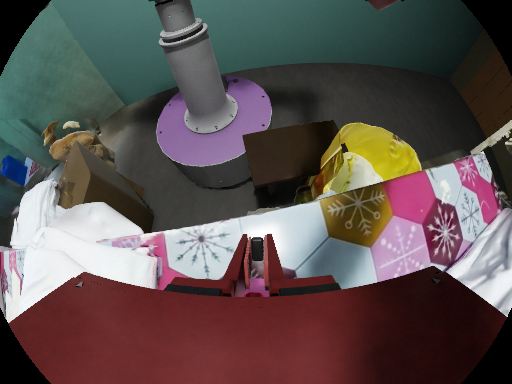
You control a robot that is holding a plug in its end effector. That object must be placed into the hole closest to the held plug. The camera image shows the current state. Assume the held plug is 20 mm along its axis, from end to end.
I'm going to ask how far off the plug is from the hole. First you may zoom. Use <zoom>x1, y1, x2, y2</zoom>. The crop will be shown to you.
<zoom>200, 210, 310, 320</zoom>
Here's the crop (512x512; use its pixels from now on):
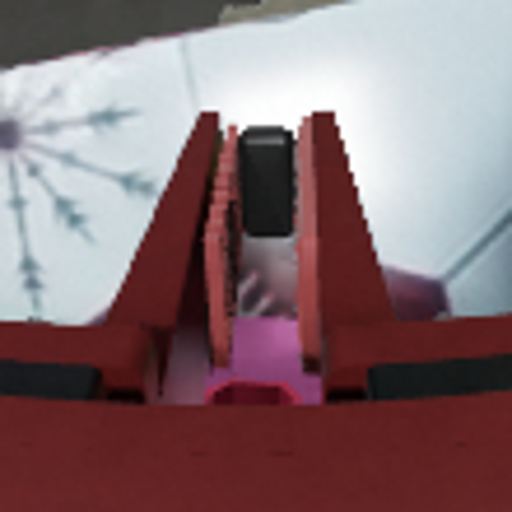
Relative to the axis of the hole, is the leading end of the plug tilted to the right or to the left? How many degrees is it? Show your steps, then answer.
Leading end at (270, 235)
10 mm back along its center line: (268, 182)
If it were straight, that would be at (268, 182)
The difference has a component of 0.0 px to the left
At about 6.04 px/mm, that's 0.0 / 6.04 = 0.0 mm
Its back end leans asin(0.0 / 10) = 0° that way
So: 0 degrees
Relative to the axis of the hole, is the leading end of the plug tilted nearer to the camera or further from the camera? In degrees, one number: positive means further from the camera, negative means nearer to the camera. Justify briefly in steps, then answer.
If it were straight, the plug would be seen about 64° from end-on
It's seen about 63° from end-on
Its back end leans 64 - 63 = 1° nearer to the camera, so its leading end points further from the camera
So: +1
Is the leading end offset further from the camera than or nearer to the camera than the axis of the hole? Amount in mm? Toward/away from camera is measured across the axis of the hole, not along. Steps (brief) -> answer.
Leading end at (270, 235), hole at (251, 400)
Gap along the axis ≈ 32.5 mm
Pushed straight in, it lands at (276, 388)
Its miss has a component of 10.2 px further from the camera
Scale that way ≈ 3.11 px/mm
Offset = 10.2 / 3.11 = 3.3 mm
So: Further, 3.3 mm
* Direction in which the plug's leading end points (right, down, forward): [0.04, 0.99, 0.11]
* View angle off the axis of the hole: 54 degrees
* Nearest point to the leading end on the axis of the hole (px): (242, 245)
